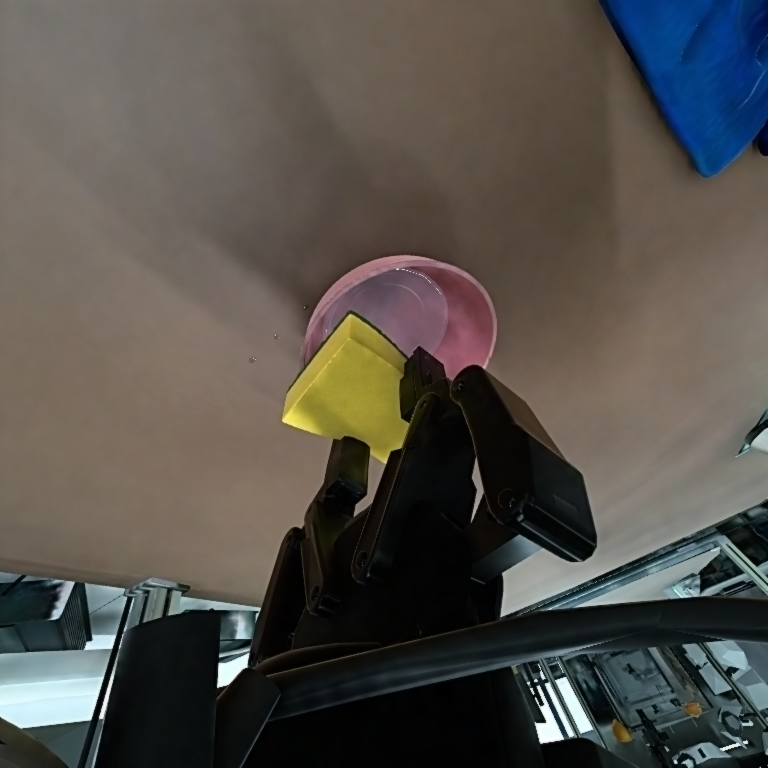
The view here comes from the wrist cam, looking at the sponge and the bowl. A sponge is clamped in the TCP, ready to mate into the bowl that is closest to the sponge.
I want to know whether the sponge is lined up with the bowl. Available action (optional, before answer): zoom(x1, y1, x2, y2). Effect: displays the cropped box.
zoom(110, 170, 530, 590)
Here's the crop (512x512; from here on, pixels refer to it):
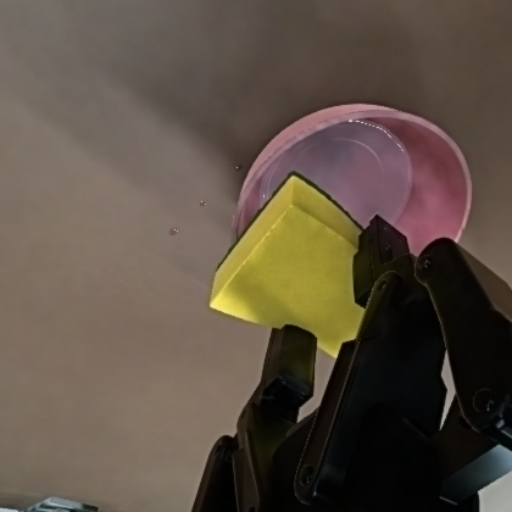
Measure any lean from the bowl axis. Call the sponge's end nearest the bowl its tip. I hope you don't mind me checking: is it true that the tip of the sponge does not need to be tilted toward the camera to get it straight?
No
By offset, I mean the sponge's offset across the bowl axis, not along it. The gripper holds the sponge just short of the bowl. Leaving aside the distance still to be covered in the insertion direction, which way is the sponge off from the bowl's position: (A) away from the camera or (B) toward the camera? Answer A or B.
A
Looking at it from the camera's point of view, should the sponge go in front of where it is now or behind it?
front
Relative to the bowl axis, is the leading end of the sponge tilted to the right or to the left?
right
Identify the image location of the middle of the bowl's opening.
(357, 234)
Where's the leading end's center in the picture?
(331, 265)
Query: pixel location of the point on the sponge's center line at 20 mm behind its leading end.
(335, 291)
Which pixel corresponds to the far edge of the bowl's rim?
(383, 304)
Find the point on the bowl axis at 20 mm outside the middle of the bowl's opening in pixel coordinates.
(368, 258)
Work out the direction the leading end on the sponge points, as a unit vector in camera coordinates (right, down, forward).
[-0.09, -0.63, 0.77]
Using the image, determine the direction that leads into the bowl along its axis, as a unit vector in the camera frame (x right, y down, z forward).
[-0.24, -0.64, 0.73]
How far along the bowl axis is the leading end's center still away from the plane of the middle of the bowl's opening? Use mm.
11.0 mm
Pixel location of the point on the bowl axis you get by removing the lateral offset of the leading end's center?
(363, 247)
